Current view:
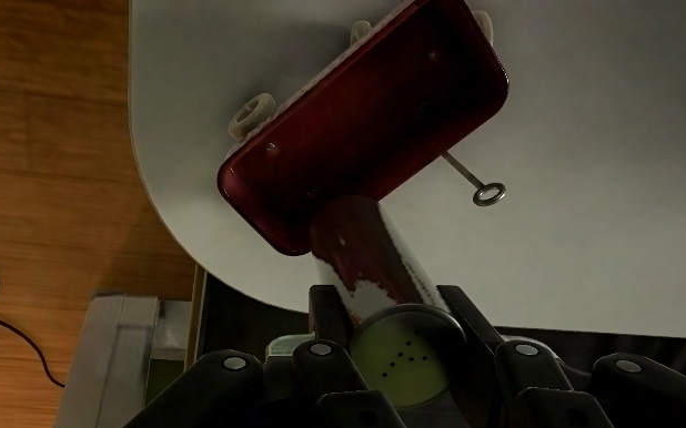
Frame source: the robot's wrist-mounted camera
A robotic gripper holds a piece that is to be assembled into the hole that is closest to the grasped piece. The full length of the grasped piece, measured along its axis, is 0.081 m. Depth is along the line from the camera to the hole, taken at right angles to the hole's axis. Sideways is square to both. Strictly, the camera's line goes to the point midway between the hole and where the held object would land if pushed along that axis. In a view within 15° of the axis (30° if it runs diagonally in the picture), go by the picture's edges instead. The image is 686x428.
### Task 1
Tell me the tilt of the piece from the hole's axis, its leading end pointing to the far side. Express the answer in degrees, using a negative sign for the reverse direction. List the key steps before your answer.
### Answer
Leading end at [350, 234]
50 mm back along its center line: [378, 299]
If it were straight, that would be at [384, 315]
The difference has a component of 16.5 px to the near side
At about 2.68 px/mm, that's 16.5 / 2.68 = 6.2 mm
Its tail end leans asin(6.2 / 50) = 7° that way, so its leading end points to the far side
Answer: +7
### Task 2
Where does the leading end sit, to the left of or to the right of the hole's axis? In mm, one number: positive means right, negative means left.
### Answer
-17.9
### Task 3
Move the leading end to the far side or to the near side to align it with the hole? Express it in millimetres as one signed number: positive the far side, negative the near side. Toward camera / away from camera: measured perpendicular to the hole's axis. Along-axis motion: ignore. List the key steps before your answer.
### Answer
Leading end at [350, 234], hole at [360, 138]
Gap along the axis ≈ 5.2 mm
Pushed straight in, it lands at [348, 228]
Its miss has a component of 74.1 px to the far side
Scale that way ≈ 2.48 px/mm
Offset = 74.1 / 2.48 = 29.9 mm
Answer: -29.9
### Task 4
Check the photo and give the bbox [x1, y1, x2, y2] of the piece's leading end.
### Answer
[308, 194, 392, 272]
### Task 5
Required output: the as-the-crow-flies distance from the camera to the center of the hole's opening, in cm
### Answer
21.0 cm
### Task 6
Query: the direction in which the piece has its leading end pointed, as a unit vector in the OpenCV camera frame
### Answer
[-0.04, -0.42, 0.90]
